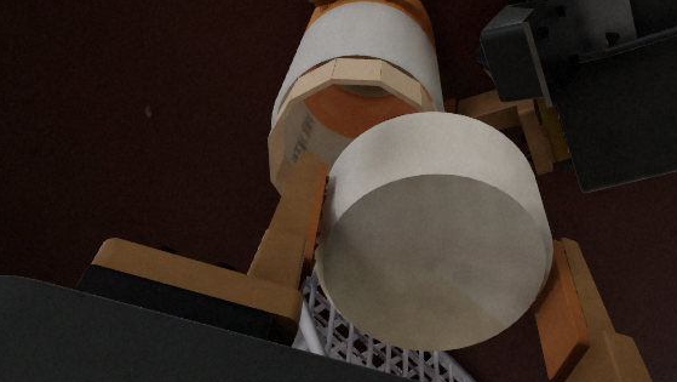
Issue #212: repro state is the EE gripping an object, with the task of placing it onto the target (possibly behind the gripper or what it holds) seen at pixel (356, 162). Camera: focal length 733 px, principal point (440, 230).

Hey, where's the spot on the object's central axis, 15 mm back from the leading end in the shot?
(433, 247)
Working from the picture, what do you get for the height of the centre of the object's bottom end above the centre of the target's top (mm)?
28.3
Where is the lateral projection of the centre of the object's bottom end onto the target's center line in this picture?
(349, 212)
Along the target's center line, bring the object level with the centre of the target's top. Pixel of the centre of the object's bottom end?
(427, 160)
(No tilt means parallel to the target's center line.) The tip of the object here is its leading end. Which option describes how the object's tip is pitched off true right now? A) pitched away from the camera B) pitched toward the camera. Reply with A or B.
B
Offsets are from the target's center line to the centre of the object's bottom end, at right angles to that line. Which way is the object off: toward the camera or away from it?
Toward the camera, 1.4 mm.
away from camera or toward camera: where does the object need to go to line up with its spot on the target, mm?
away from camera, 1.4 mm
